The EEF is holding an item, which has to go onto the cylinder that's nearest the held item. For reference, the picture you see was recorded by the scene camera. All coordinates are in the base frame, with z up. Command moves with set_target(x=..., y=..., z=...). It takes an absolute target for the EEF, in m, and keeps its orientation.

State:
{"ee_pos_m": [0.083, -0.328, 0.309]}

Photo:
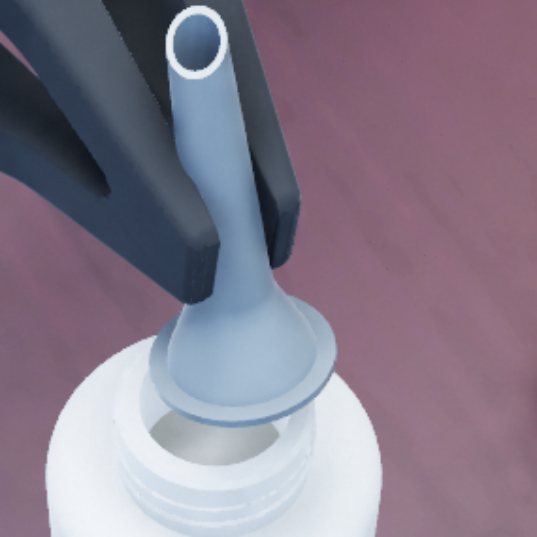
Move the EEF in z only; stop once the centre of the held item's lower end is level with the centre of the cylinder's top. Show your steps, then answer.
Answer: Now at [0.083, -0.328, 0.309]
Move by [0.000, 0.000, -0.010]
x: 0.083 + 0.000 = 0.083
y: -0.328 + 0.000 = -0.328
z: 0.309 - 0.010 = 0.299
Answer: set_target(x=0.083, y=-0.328, z=0.299)
